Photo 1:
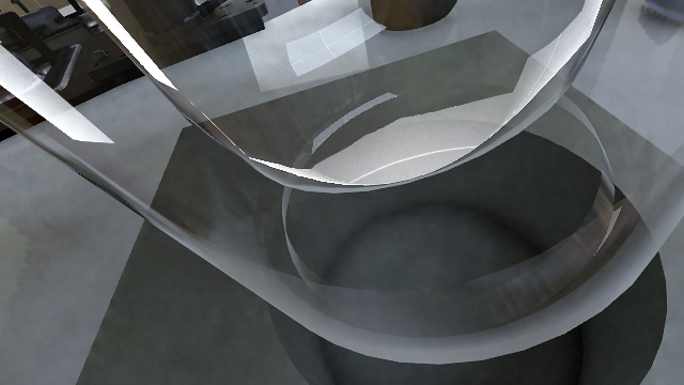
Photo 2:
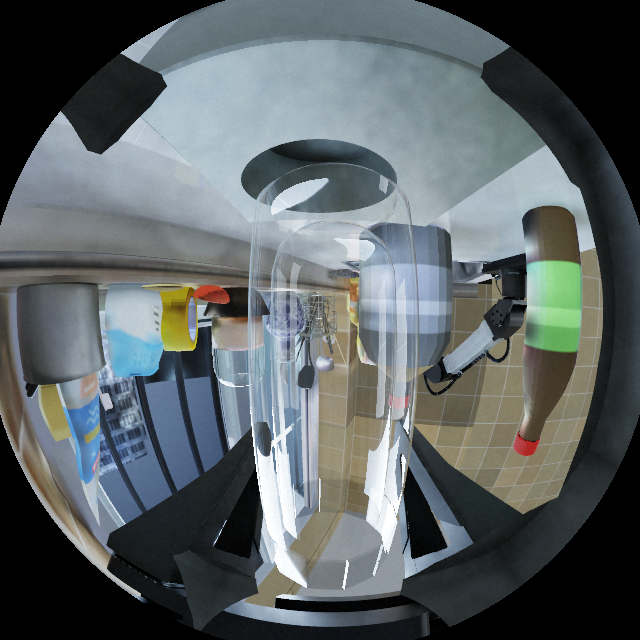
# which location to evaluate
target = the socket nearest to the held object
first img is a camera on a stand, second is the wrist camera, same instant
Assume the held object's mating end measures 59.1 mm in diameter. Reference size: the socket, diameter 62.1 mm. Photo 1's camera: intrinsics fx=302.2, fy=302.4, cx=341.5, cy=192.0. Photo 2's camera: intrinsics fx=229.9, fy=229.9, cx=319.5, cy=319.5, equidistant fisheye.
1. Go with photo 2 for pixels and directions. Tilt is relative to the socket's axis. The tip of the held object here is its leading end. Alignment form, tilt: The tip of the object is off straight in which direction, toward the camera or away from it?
The tip is off straight by 7° away from the camera.
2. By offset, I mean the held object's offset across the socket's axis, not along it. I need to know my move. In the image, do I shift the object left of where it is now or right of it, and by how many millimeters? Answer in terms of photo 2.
Left of it, 5.2 mm
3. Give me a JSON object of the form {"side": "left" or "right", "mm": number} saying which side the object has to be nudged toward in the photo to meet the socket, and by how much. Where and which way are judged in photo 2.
{"side": "left", "mm": 5.2}
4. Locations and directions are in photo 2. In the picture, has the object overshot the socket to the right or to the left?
It has overshot to the right.
